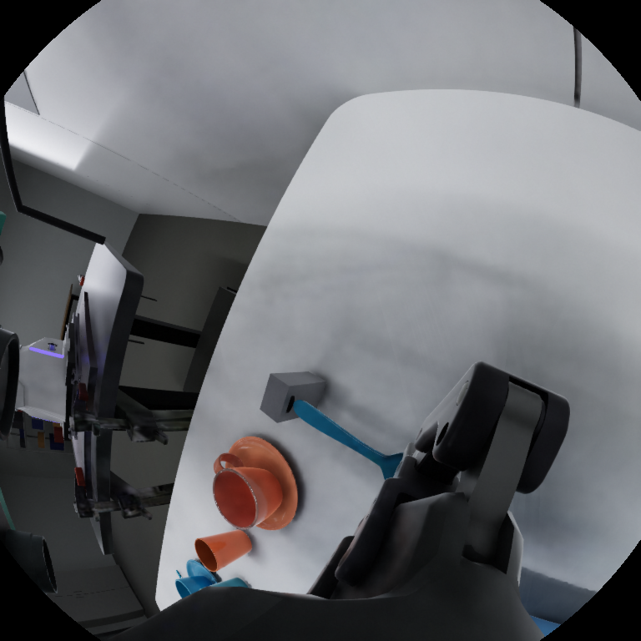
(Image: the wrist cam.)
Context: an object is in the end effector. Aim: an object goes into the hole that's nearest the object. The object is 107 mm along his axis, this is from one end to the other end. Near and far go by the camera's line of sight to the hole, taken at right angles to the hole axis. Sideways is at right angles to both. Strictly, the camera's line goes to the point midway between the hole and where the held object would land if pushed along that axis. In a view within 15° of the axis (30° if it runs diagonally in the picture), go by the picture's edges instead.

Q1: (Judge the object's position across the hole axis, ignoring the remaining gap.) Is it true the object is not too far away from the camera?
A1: Yes

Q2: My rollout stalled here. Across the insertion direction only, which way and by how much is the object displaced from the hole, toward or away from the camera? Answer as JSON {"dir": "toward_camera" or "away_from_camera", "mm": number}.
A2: {"dir": "toward_camera", "mm": 2.5}

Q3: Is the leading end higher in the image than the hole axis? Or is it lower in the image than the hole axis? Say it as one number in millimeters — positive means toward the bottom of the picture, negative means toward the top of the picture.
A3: -2.0

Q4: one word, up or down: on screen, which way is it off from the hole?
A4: up

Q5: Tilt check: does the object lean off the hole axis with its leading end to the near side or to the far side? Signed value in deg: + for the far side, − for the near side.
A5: -1

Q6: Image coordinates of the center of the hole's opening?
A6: (290, 404)

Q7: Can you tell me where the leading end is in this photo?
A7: (294, 403)

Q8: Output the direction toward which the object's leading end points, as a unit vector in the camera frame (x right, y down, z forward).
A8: [-0.76, -0.31, 0.56]

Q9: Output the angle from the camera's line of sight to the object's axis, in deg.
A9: 59°

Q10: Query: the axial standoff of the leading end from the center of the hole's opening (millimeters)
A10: 3.6 mm

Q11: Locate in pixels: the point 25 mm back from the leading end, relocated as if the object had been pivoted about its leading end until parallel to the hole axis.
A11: (321, 421)

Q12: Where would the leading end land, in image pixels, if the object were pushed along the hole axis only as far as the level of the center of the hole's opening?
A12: (290, 401)
